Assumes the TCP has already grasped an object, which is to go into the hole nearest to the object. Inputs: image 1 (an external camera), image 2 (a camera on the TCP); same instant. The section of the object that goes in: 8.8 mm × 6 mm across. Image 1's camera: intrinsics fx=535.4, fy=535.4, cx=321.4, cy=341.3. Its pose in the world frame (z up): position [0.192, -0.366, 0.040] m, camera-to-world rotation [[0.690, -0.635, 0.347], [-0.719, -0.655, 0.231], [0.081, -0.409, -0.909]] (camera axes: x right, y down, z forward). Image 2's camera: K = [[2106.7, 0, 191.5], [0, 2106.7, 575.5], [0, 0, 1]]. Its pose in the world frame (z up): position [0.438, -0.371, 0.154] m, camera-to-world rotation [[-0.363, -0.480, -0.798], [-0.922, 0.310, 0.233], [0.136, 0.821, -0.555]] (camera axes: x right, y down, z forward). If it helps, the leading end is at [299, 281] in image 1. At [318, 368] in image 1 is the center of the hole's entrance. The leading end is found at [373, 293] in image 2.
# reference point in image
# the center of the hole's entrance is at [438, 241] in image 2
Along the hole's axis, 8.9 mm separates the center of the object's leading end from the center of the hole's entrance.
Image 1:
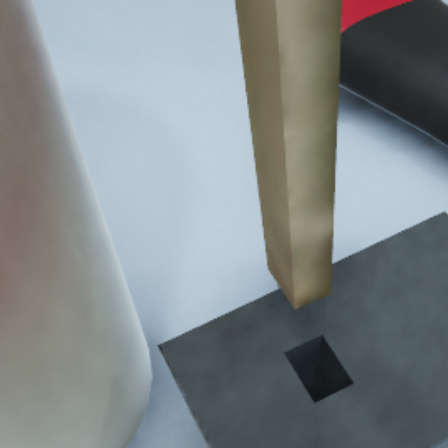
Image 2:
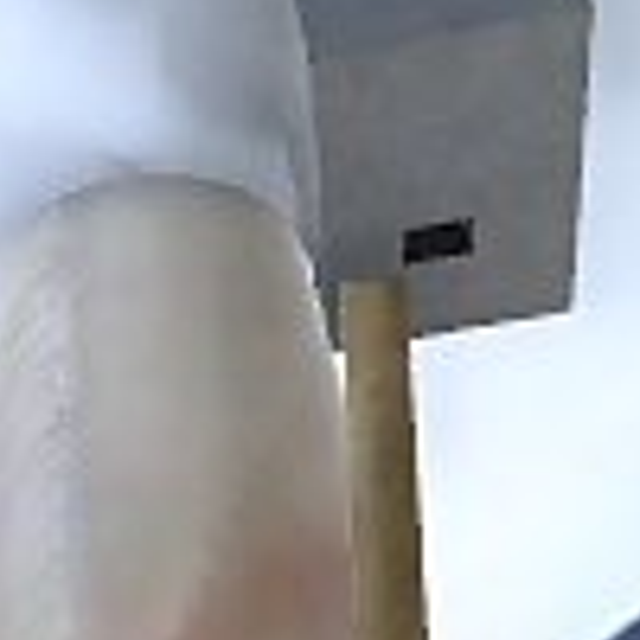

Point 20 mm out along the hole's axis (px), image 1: [330, 309]
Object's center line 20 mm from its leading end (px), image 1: [294, 177]
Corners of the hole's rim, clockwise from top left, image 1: [283, 352], [321, 333], [353, 383], [315, 404]
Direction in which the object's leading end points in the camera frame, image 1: [-0.01, 0.52, 0.86]
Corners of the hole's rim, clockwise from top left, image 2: [402, 230], [474, 217], [474, 252], [403, 265]
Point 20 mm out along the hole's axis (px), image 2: [469, 353]
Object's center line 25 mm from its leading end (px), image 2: [381, 444]
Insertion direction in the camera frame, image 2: [-0.14, -0.82, 0.56]
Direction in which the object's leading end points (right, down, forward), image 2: [0.00, -0.84, 0.55]
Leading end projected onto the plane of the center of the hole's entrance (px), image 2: [361, 244]
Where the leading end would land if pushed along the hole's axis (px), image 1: [296, 309]

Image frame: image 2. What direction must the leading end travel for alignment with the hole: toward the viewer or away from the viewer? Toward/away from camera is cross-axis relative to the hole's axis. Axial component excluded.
Away

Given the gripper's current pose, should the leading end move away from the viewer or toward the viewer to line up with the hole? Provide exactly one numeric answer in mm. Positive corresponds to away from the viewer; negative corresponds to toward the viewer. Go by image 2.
+4

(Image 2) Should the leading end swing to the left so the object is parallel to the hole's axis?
Yes

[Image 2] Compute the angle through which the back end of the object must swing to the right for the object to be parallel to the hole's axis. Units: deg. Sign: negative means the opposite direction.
+8
